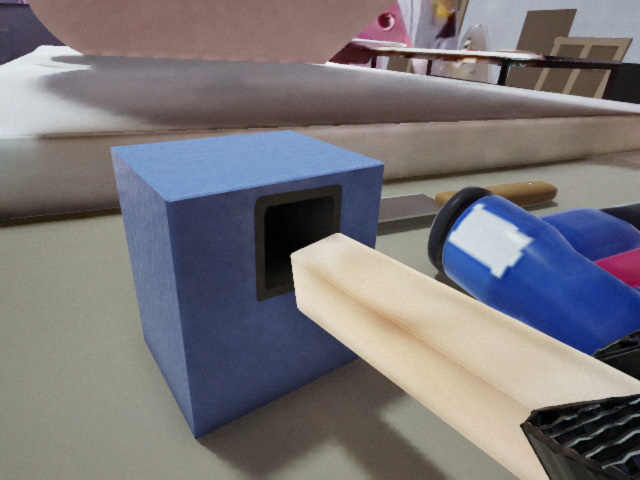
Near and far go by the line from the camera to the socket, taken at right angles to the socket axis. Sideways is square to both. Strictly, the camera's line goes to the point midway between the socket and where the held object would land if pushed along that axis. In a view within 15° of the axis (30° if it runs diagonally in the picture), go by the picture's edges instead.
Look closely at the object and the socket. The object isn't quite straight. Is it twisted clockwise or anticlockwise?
anticlockwise

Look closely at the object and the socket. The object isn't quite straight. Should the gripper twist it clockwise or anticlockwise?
clockwise

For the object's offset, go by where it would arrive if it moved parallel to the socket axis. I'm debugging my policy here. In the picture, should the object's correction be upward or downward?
Upward

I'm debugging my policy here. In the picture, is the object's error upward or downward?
Downward

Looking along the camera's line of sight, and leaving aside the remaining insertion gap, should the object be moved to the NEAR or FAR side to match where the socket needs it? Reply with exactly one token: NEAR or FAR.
NEAR

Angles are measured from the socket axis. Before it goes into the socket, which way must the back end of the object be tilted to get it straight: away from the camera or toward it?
The back end must be tilted 3° toward the camera.

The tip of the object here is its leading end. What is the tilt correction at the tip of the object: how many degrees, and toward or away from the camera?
3° away from the camera

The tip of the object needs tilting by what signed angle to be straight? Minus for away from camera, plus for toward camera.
-3°

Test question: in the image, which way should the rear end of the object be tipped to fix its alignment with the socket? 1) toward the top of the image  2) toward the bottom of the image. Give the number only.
2
